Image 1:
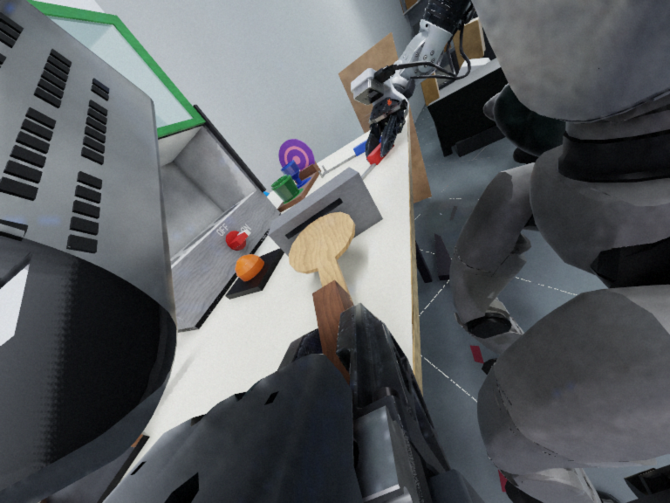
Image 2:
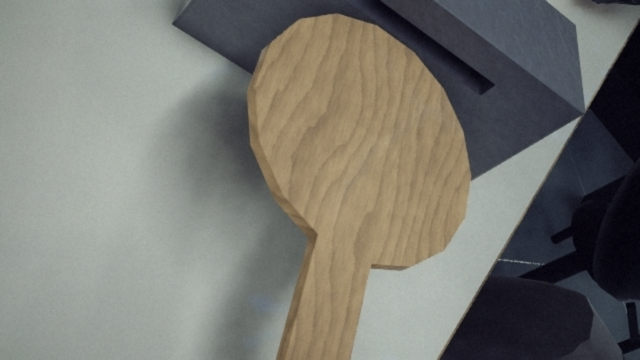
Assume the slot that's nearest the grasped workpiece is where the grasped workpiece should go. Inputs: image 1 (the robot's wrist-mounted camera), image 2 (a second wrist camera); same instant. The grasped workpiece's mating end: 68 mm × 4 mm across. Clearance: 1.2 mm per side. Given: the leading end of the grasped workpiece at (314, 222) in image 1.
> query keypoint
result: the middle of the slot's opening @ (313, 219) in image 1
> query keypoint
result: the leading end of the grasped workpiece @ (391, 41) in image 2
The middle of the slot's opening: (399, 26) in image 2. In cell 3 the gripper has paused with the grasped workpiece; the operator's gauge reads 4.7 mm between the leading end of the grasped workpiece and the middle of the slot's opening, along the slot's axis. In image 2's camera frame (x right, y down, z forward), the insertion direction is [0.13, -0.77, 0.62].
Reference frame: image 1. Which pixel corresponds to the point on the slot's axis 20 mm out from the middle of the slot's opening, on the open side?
(315, 226)
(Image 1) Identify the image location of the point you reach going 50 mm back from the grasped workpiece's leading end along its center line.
(323, 250)
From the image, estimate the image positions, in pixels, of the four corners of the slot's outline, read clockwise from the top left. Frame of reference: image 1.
(284, 235), (340, 197), (343, 202), (288, 239)
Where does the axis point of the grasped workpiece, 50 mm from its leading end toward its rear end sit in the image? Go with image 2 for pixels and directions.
(355, 189)
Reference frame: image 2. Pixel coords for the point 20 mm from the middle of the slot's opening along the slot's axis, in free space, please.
(394, 76)
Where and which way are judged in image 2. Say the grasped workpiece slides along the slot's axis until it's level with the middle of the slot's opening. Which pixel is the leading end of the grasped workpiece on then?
(392, 30)
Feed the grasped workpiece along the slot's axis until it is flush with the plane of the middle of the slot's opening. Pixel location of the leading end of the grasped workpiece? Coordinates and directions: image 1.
(314, 221)
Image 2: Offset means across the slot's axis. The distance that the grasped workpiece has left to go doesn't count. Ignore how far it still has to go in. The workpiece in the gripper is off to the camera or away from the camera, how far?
Away from the camera, 2 mm.
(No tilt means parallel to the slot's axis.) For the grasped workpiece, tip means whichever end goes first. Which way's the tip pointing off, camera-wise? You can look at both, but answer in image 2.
Toward the camera.
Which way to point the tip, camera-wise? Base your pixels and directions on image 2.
Away from the camera.
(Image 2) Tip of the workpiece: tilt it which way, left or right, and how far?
5° to the left
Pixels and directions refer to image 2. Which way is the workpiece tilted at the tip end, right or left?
Right
